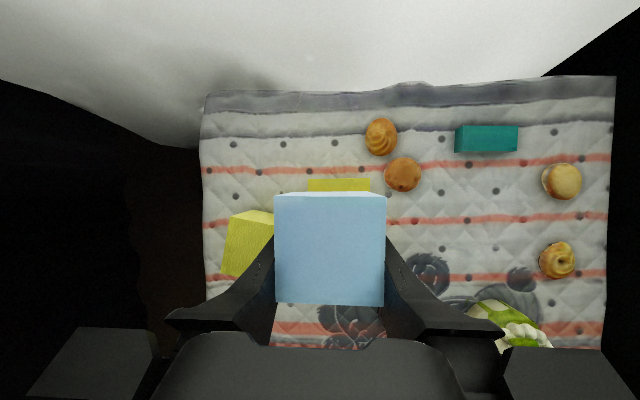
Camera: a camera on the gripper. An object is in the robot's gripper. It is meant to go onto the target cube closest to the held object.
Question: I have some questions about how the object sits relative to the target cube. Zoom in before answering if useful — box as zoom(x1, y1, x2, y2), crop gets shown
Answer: zoom(260, 110, 430, 280)
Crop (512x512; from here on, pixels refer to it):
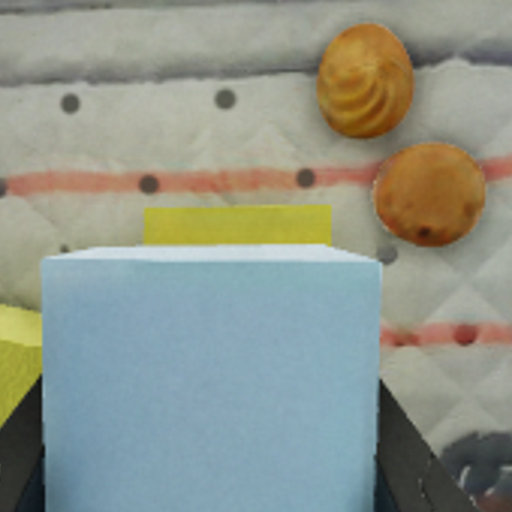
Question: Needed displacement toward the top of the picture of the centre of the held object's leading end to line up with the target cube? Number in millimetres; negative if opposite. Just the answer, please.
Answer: +12.5
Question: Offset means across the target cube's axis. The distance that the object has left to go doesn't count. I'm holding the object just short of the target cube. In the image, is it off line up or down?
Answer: down
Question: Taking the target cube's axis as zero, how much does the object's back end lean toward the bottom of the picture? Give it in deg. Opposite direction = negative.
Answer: +1
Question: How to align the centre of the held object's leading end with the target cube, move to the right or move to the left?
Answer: Right
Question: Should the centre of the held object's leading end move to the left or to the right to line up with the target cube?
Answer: Right
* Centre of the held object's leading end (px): (210, 356)
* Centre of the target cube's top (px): (236, 298)
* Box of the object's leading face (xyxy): [97, 244, 324, 466]
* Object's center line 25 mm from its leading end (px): (209, 379)
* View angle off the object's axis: 12°
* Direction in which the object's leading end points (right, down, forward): [0.05, -0.08, 1.00]
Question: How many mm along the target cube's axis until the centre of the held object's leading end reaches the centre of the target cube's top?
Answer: Unclear when looking along the axis: probably 27 to 49 mm. A side view would settle it.
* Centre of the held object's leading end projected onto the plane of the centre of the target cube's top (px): (210, 336)
